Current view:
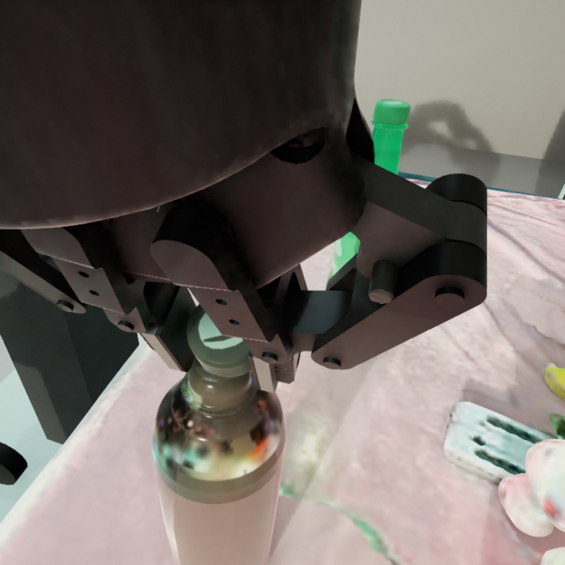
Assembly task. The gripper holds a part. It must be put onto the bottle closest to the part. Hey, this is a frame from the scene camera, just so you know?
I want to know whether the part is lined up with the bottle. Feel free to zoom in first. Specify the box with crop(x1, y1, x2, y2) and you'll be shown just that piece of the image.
crop(160, 280, 310, 430)
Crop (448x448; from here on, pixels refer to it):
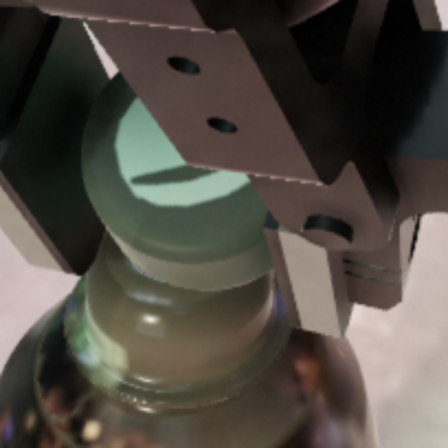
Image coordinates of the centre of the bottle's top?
(179, 243)
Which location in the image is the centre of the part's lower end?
(213, 183)
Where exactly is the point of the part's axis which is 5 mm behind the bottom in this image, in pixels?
(206, 169)
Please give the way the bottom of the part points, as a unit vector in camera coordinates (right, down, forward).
[0.07, 0.47, 0.88]
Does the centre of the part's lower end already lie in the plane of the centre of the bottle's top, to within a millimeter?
no
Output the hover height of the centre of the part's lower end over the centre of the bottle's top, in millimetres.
13.4
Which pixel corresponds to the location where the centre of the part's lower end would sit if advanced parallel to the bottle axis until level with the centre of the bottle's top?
(214, 253)
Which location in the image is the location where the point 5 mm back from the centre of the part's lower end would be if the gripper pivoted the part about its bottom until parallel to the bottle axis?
(213, 155)
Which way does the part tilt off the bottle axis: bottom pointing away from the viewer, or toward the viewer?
away
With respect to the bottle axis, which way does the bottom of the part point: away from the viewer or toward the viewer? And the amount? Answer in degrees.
25 degrees away
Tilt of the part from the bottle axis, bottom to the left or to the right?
right
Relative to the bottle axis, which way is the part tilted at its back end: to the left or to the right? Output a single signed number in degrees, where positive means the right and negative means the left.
-10
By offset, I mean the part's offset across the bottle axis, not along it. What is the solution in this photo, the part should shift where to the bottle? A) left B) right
A
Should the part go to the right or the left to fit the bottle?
It should go to the left.
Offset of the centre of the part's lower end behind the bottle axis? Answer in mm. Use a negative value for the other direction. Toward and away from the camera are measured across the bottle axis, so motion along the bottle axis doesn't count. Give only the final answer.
-2.1
